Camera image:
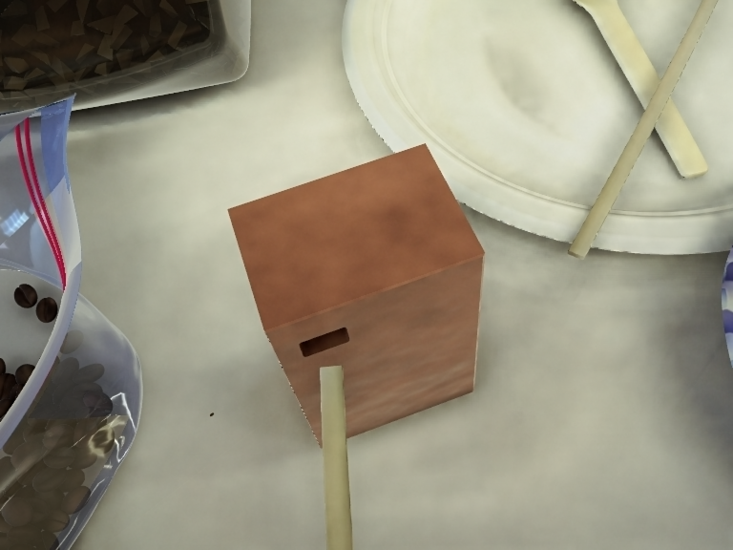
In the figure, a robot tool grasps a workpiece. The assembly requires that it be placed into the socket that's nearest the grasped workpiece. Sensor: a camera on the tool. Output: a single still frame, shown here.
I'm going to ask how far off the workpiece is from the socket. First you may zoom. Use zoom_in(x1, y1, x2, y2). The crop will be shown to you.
zoom_in(210, 280, 400, 470)
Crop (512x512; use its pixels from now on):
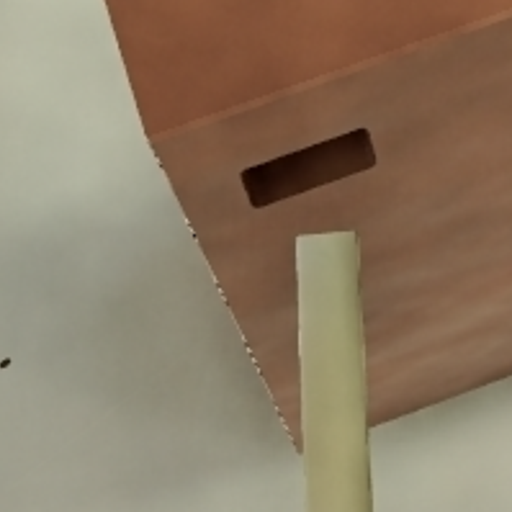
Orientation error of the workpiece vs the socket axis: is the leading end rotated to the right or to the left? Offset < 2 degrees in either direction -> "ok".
right
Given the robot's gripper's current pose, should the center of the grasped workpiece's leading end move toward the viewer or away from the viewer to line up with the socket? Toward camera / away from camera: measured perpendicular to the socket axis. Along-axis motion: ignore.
toward
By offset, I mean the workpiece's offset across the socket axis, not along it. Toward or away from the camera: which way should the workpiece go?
Toward the camera
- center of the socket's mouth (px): (309, 168)
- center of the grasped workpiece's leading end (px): (327, 236)
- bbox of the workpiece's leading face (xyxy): [294, 227, 358, 245]
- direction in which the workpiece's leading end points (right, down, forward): [-0.12, -0.83, 0.54]
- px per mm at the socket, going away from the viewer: 5.5
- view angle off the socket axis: 62 degrees
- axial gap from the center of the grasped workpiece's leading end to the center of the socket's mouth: 5.6 mm
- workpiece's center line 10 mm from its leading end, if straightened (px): (363, 339)
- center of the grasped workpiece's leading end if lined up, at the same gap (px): (329, 223)
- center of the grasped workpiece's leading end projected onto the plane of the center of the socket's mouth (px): (307, 181)
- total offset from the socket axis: 2.2 mm
